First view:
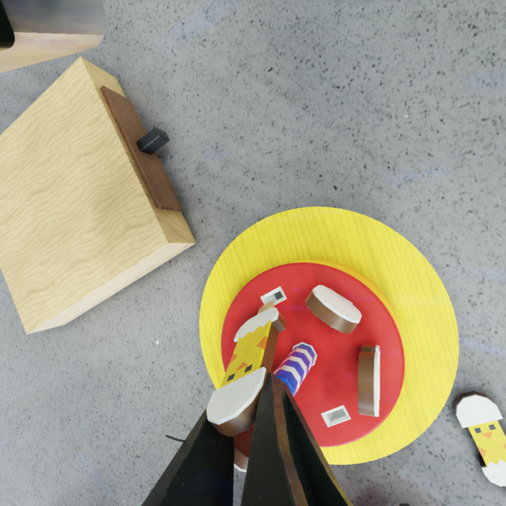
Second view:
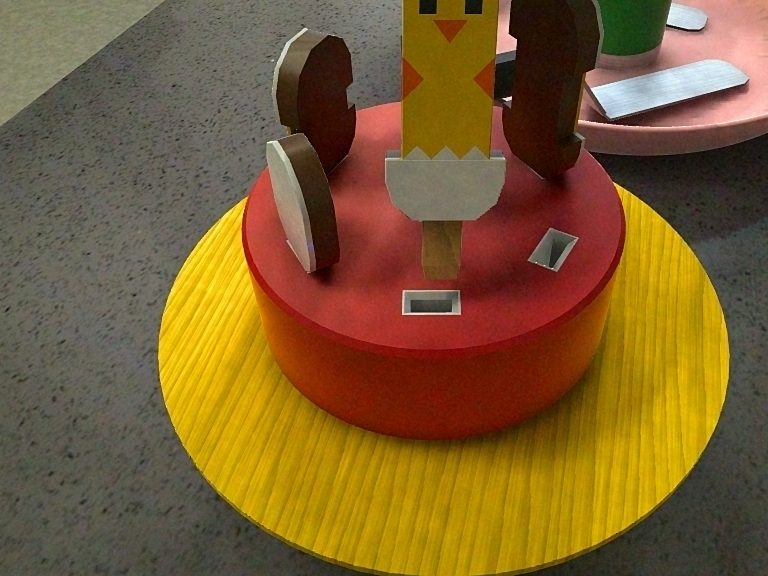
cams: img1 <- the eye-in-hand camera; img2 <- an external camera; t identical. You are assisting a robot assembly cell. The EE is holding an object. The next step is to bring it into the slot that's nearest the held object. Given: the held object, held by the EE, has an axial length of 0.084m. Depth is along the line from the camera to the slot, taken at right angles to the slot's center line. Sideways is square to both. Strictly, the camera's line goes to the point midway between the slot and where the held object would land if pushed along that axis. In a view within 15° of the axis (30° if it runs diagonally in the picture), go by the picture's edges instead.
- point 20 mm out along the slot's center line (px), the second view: [431, 242]
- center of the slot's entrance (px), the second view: [431, 302]
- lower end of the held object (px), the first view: [267, 303]
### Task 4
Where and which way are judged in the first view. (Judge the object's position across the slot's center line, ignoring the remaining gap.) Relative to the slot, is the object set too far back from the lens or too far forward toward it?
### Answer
Too far back from the lens, 2.2 mm.
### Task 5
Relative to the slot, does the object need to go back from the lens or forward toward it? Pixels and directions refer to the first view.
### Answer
Forward toward the lens, 2.2 mm.
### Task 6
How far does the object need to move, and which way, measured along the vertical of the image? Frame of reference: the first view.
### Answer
1.6 mm toward the top
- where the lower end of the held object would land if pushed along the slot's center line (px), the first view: [271, 302]
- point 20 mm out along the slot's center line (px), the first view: [261, 303]
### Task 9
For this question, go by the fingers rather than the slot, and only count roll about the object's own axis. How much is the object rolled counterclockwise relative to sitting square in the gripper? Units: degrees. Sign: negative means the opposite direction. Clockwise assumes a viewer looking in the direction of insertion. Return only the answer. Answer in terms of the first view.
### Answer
-1.2
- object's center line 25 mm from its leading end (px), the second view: [443, 176]
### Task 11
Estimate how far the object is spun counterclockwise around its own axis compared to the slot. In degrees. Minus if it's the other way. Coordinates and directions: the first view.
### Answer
2.4
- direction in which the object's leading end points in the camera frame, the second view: [0.00, 0.90, 0.43]
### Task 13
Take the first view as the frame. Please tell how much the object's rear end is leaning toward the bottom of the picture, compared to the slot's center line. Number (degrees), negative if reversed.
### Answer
21.5
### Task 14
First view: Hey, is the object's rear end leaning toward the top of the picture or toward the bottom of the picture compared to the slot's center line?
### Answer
down
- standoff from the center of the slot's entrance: 6.6 mm
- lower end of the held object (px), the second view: [440, 278]
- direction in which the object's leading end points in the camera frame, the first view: [0.18, -0.36, 0.91]
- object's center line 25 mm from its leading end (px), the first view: [260, 329]
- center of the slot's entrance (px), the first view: [273, 297]
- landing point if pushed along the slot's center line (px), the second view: [440, 297]
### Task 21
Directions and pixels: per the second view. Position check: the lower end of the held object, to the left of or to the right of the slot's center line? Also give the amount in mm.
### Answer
right, 2.2 mm
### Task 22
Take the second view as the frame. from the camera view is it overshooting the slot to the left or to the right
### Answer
to the right
